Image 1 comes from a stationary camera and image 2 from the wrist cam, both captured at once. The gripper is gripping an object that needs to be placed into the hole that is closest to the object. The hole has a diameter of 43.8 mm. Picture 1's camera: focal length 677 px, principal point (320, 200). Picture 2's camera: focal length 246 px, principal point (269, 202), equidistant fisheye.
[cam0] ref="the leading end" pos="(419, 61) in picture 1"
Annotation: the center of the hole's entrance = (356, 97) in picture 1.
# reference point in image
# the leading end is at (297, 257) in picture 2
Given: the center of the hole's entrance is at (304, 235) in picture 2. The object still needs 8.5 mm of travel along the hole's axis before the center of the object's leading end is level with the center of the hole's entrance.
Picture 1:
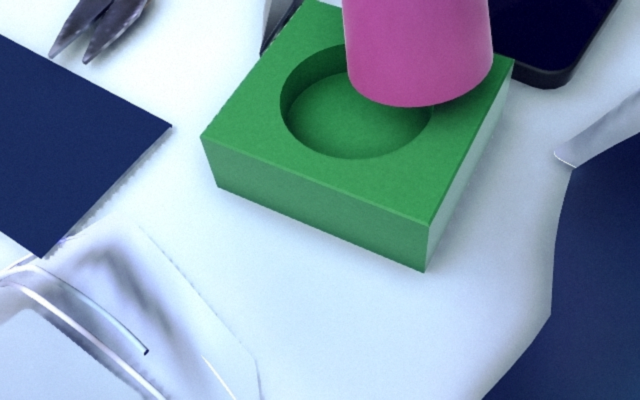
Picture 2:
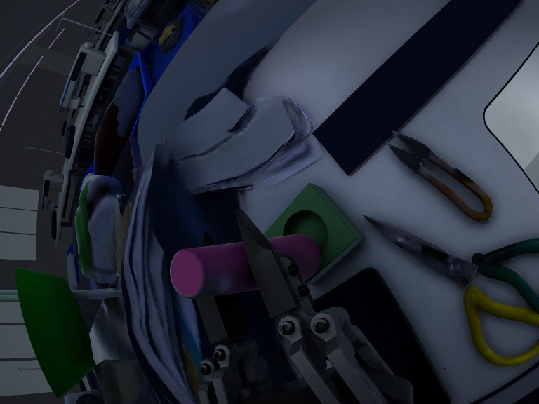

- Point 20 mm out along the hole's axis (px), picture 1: (354, 45)
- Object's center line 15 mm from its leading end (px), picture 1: (414, 13)
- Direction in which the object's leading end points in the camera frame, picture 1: [0.19, 0.68, 0.71]
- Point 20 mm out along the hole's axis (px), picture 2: (291, 236)
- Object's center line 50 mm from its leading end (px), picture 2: (272, 262)
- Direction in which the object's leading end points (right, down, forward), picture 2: [0.42, 0.15, 0.89]
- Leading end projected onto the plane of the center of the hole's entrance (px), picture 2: (302, 256)
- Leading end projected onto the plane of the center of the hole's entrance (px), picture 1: (417, 82)
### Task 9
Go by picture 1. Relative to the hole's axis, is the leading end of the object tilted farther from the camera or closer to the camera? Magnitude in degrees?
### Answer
Closer, 10 degrees
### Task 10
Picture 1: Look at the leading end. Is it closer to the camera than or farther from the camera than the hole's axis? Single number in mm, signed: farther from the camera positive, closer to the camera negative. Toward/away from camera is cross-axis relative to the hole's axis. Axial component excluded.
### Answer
+5.5
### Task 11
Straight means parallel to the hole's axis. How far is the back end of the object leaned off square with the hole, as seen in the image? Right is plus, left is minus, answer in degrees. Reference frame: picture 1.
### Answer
-7°
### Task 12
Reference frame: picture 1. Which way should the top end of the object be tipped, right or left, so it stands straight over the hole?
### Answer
It should be tipped right.
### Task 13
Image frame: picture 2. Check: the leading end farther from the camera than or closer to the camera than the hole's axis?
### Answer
Farther
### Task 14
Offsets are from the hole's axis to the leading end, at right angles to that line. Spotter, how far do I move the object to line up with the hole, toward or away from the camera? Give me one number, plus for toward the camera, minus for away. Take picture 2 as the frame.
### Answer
+4.3 mm
